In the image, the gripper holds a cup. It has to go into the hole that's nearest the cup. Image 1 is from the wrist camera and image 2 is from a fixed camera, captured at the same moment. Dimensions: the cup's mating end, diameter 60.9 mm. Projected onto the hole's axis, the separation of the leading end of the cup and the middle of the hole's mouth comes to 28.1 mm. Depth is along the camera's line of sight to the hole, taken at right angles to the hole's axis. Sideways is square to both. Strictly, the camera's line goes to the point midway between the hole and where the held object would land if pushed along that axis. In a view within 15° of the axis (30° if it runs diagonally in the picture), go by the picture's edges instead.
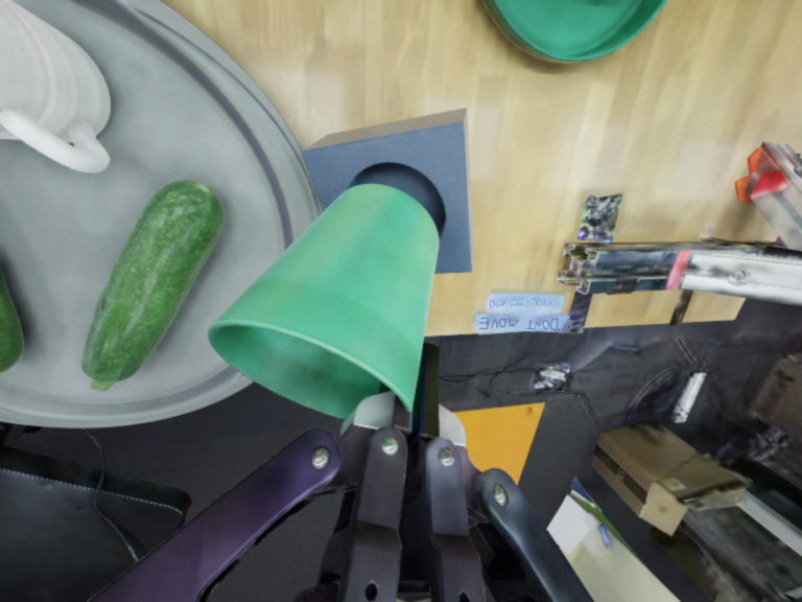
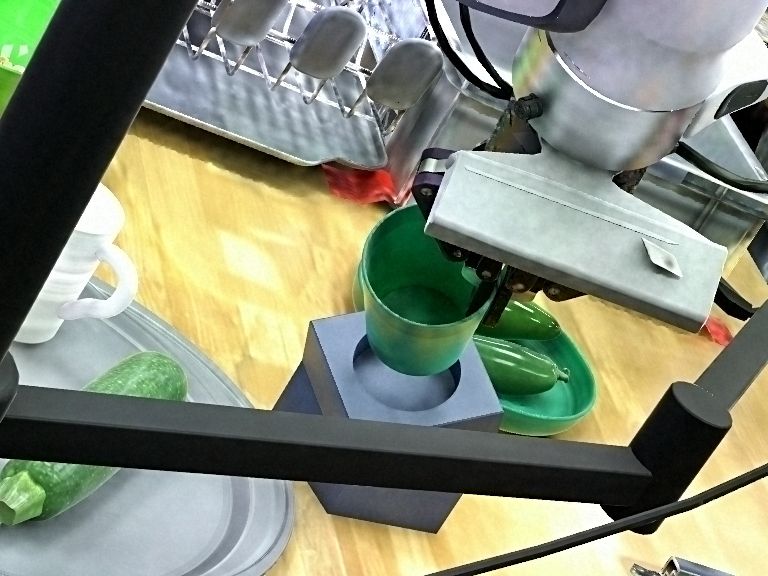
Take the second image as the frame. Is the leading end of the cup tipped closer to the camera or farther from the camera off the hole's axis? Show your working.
If it were straight, the cup would be seen about 37° from end-on
It's seen about 25° from end-on
Its tail end leans 37 - 25 = 12° closer to the camera, so its leading end points farther from the camera
Answer: farther
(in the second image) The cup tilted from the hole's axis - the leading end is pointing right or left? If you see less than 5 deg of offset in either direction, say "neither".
neither
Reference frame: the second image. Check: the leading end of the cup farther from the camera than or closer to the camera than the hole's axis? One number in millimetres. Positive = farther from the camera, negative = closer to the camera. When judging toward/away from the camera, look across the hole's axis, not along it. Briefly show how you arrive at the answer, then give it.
The second image: leading end at [417, 330], hole at [407, 366]
The first image: leading end at [385, 233], hole at [393, 217]
Let g be the gap along the axis, d the offset away from the second image's camera, and s the offset to the right in the second image
s ≈ 0.5 mm
In the second image it looks 20.6 mm out along the axis: 0.59 g + 0.81 d = 20.6
In the first image it looks 9.1 mm out along the axis: 0.48 g - 0.87 d - 0.09 s = 9.1
Solving: g = 28.1 mm, d = 5.0 mm
Answer: 5.0
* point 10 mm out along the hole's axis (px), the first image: [389, 225]
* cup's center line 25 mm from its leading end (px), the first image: [368, 267]
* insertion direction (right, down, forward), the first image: [0.20, -0.65, 0.74]
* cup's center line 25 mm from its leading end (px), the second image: [421, 311]
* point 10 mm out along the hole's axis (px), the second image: [409, 355]
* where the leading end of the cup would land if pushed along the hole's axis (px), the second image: [409, 359]
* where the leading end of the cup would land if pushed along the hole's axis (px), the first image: [396, 210]
